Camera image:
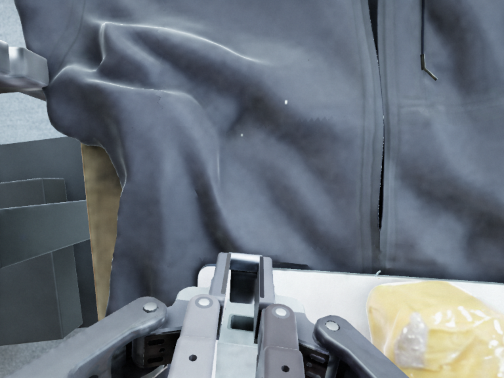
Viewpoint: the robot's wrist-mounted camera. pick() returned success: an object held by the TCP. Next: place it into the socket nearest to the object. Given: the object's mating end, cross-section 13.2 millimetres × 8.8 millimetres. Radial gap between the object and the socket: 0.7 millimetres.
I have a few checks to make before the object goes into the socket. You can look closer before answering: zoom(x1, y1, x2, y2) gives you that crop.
zoom(190, 240, 310, 360)
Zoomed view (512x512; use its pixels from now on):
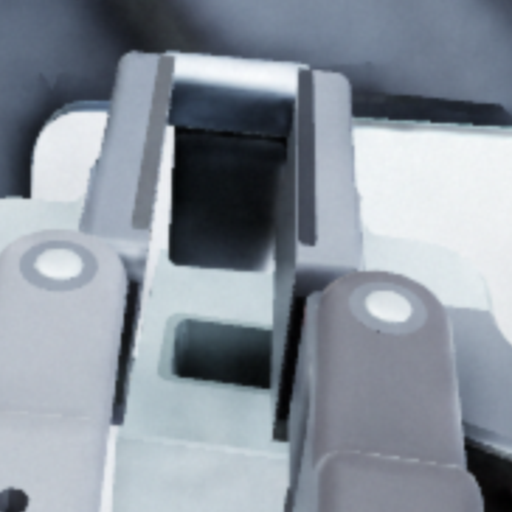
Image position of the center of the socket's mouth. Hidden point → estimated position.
[230, 353]
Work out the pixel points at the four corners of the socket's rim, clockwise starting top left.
[177, 317], [291, 332], [285, 391], [165, 375]
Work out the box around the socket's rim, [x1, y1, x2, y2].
[165, 317, 291, 391]
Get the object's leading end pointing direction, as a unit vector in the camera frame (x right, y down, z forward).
[-0.08, 0.94, 0.34]
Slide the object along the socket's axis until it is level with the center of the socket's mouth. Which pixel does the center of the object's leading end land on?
[212, 352]
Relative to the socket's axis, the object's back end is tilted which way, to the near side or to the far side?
far side
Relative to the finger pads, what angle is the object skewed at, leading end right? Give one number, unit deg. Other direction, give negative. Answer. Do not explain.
2.8
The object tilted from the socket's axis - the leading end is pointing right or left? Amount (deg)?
right, 0.5°
